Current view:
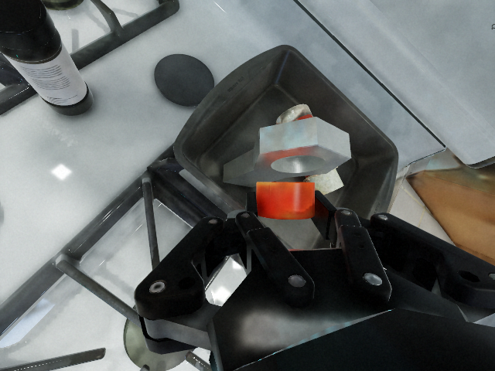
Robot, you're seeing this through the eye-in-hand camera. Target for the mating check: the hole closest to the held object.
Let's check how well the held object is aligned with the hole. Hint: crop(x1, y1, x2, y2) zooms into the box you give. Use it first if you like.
crop(210, 80, 390, 260)
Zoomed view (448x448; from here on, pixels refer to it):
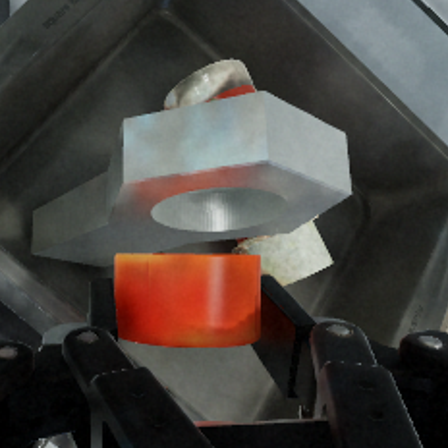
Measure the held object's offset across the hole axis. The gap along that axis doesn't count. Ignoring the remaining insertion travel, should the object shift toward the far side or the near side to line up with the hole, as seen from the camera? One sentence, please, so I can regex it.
It should shift toward the far side.
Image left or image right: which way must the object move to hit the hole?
Image right
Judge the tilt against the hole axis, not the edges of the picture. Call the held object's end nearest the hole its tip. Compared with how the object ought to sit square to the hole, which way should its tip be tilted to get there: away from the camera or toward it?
Away from the camera
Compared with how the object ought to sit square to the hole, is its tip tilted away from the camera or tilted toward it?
Toward it
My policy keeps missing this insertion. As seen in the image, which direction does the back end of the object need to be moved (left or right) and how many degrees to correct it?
Right, 2.5 degrees
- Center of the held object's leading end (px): (186, 254)
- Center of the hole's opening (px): (217, 211)
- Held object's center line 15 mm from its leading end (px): (185, 304)
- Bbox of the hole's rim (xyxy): [151, 187, 287, 231]
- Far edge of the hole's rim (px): (216, 231)
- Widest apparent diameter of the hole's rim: 137 px
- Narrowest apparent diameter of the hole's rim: 43 px
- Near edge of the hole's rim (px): (219, 187)
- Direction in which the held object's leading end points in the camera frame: [0.01, -1.00, -0.02]
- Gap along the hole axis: 18 mm
